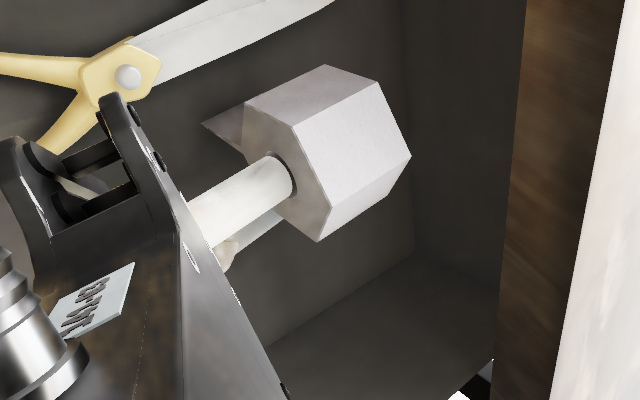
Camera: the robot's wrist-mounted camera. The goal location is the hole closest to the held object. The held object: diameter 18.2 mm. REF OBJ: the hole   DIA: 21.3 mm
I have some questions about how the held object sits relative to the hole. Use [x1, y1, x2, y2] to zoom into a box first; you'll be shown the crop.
[150, 60, 320, 230]
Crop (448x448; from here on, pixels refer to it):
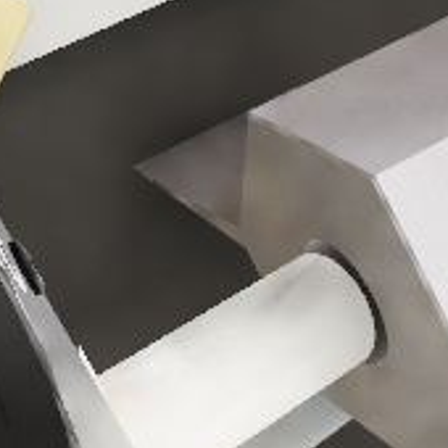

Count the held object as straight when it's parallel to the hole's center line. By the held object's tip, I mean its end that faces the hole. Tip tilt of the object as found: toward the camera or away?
As found, the tip is tilted 10° away from the camera.

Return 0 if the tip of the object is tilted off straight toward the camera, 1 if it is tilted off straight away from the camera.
1

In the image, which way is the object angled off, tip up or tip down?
Tip up

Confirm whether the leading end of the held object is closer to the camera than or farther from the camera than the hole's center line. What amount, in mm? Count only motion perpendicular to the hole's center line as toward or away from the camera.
Farther, 1 mm

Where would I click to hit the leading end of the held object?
(333, 307)

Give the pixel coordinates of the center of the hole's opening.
(344, 303)

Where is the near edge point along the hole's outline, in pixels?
(369, 289)

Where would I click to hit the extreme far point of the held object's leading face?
(306, 323)

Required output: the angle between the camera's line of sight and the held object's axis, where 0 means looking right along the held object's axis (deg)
58°

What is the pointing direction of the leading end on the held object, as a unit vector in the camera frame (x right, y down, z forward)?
[0.67, -0.48, 0.57]

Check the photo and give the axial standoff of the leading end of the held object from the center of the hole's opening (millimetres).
2 mm

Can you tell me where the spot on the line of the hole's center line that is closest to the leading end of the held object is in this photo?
(336, 308)

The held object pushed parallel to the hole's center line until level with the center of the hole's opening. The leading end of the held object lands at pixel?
(342, 302)
